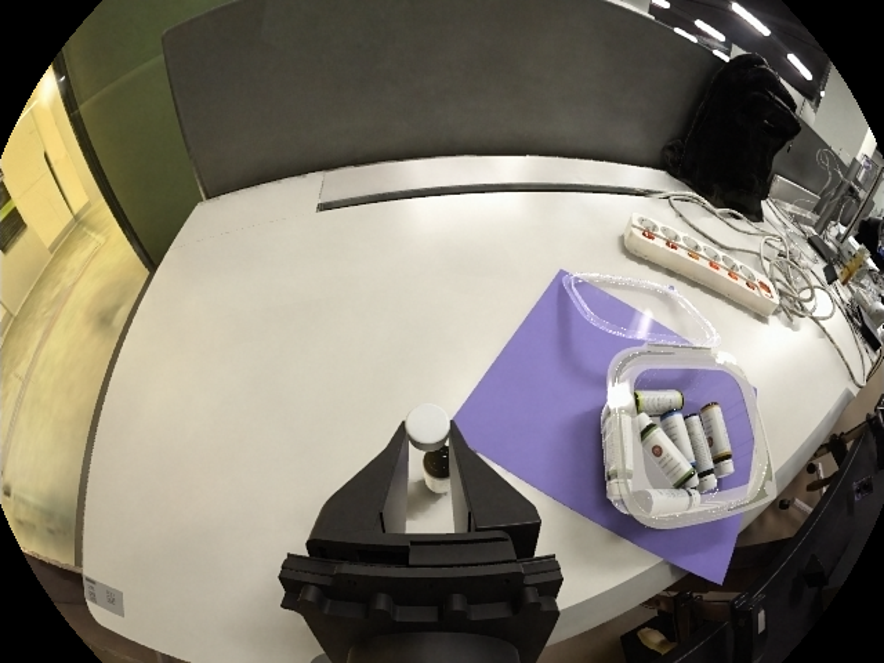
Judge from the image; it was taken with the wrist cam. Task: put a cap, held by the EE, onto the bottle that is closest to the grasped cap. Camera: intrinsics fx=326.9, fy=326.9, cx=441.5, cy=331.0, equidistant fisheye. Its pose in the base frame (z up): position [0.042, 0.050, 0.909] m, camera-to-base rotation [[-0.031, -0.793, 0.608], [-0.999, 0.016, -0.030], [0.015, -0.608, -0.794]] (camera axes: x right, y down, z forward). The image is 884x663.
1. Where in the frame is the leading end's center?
[428, 432]
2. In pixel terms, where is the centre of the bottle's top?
[441, 457]
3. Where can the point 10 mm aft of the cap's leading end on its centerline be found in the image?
[427, 425]
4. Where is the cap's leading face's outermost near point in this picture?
[428, 452]
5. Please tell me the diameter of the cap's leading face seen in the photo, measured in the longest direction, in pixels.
42 px
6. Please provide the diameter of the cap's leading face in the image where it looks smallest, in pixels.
39 px
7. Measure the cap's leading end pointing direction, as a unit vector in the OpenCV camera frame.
[-0.01, 0.60, 0.80]
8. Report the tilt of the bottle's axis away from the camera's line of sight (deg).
15°
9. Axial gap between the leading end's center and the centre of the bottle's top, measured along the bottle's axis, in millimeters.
Hard to tell at this size: roughly 22 to 43 mm. A closer look would help.
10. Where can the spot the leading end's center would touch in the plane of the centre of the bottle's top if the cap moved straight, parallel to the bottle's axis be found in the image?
[429, 454]
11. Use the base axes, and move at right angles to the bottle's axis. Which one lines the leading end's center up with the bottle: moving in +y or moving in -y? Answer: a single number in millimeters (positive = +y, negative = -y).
-7
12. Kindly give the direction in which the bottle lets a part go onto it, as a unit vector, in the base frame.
[0.00, 0.00, -1.00]
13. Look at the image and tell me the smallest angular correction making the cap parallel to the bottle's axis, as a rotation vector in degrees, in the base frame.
[0, 0, 0]
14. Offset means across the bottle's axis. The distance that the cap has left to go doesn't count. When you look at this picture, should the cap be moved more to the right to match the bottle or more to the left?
right
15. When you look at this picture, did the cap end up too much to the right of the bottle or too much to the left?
left
